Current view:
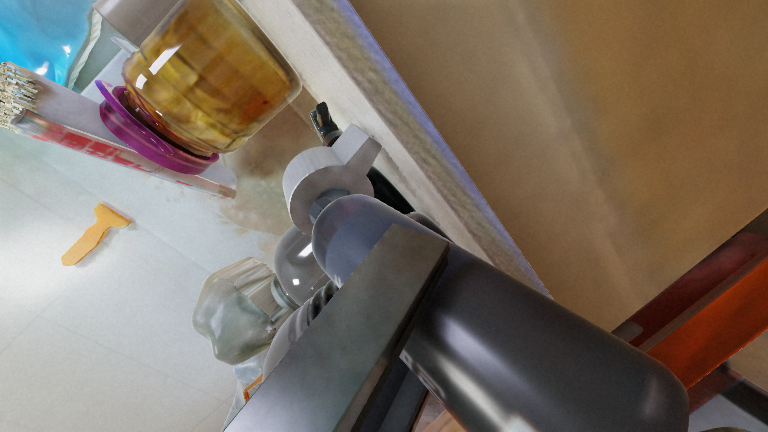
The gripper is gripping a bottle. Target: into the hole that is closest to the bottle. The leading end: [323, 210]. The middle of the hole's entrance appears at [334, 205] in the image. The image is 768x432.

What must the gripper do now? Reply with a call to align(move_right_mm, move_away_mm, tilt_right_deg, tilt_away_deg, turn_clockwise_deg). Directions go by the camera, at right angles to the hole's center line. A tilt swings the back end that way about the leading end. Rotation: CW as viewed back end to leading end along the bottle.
align(8.9, 13.3, -16, -1, 0)
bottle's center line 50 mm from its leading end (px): [368, 247]
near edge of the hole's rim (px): [326, 188]
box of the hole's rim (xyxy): [313, 186, 354, 222]
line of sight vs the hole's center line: 35°
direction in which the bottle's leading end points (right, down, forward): [-0.65, -0.41, 0.64]
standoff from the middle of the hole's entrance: 19 mm
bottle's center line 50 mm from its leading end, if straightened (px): [345, 261]
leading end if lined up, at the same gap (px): [342, 219]
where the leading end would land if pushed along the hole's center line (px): [316, 197]
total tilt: 16°
